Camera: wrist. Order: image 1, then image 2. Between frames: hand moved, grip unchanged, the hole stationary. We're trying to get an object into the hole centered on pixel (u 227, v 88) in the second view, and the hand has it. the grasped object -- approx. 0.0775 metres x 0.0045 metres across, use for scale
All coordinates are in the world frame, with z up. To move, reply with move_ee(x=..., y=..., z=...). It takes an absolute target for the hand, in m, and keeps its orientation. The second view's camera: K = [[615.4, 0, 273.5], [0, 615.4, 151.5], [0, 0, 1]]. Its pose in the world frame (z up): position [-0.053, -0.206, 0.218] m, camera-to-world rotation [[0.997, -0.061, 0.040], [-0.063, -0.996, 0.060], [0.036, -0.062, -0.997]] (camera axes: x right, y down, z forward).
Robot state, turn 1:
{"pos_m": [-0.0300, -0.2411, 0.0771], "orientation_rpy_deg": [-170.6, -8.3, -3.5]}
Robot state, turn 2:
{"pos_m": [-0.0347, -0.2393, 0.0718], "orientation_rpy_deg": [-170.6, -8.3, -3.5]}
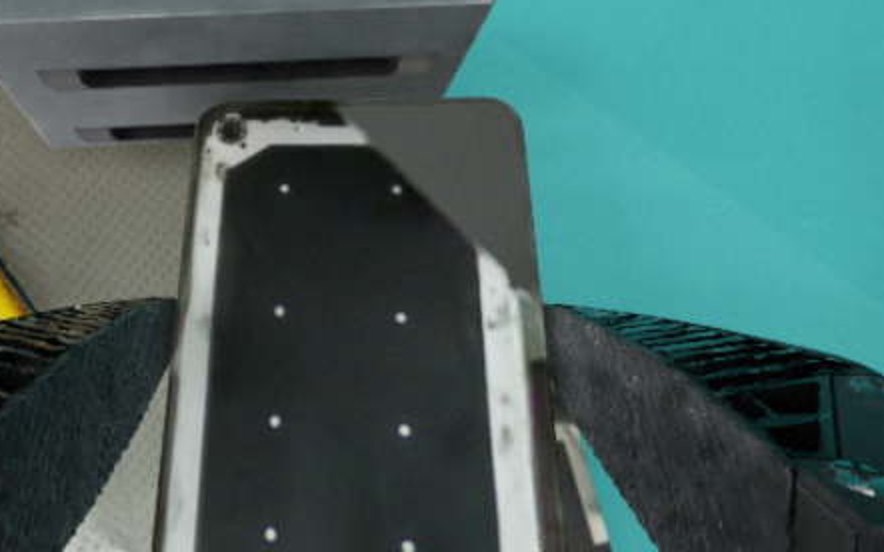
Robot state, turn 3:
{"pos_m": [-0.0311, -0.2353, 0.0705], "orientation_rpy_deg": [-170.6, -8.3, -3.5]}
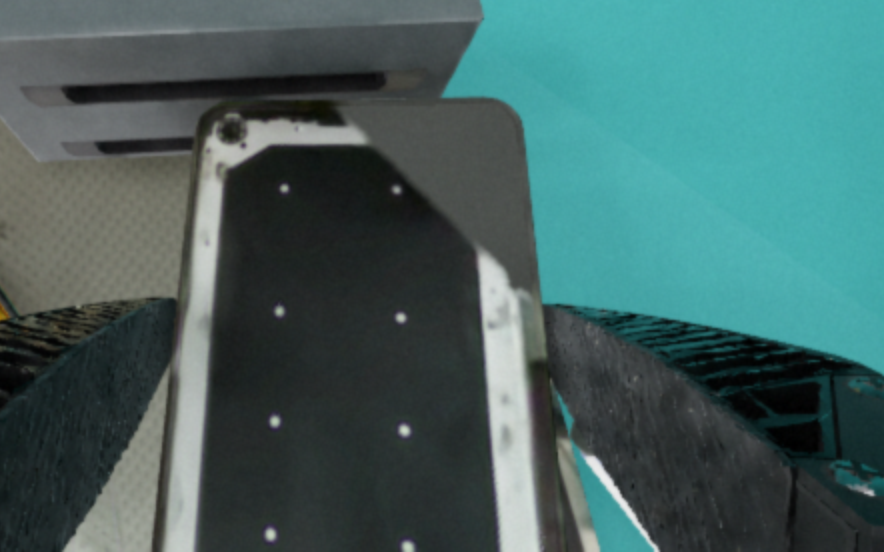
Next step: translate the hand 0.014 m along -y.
move_ee(x=-0.0311, y=-0.2493, z=0.0705)
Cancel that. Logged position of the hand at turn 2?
[-0.0347, -0.2393, 0.0718]
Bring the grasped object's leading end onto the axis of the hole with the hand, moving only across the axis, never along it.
move_ee(x=-0.0618, y=-0.2363, z=0.0665)
